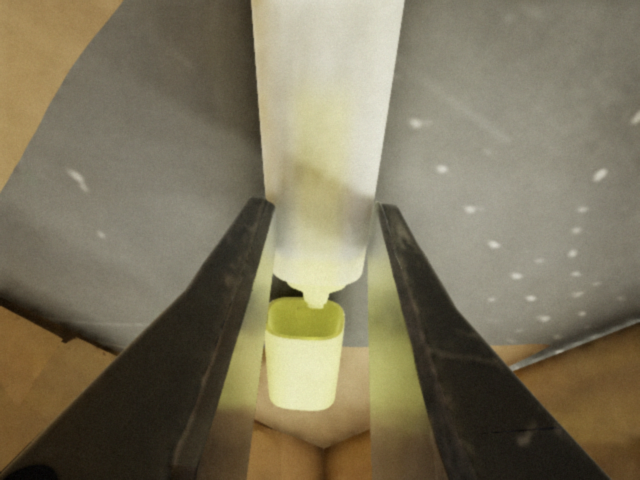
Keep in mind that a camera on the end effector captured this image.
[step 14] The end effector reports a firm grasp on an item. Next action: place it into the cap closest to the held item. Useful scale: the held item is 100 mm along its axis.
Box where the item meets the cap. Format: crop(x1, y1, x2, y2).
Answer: crop(220, 220, 400, 400)
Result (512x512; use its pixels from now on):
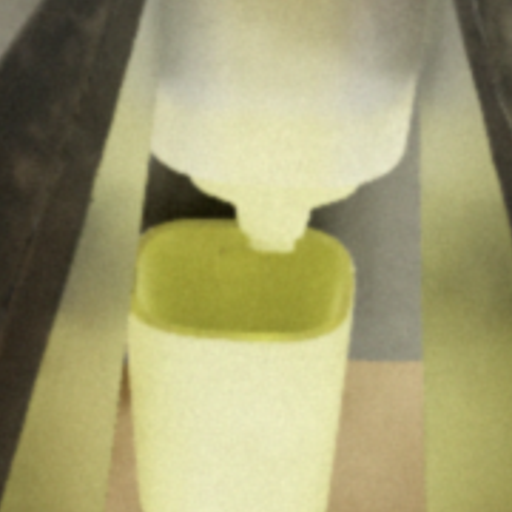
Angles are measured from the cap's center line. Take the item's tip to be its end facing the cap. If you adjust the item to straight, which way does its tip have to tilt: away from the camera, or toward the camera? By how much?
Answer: Toward the camera, 8 degrees
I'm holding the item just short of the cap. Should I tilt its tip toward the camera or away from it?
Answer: Toward the camera.
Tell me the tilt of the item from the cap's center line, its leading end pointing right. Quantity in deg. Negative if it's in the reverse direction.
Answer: 0
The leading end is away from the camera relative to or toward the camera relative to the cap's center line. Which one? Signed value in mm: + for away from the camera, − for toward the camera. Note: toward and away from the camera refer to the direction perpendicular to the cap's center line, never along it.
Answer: 2.4
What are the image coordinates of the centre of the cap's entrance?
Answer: (239, 278)
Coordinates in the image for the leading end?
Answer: (271, 246)
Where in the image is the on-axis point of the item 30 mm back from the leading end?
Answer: (279, 66)
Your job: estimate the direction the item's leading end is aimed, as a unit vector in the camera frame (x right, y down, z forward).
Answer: [-0.03, 0.63, 0.78]
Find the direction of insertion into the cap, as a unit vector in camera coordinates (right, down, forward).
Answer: [-0.04, 0.73, 0.68]
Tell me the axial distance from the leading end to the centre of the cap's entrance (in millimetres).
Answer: 2.3 mm
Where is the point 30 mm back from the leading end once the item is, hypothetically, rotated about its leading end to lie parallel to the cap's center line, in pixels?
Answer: (282, 31)
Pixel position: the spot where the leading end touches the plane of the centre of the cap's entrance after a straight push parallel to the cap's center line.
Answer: (271, 260)
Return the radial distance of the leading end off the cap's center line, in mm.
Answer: 4.0 mm
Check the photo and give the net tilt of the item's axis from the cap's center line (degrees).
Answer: 8°
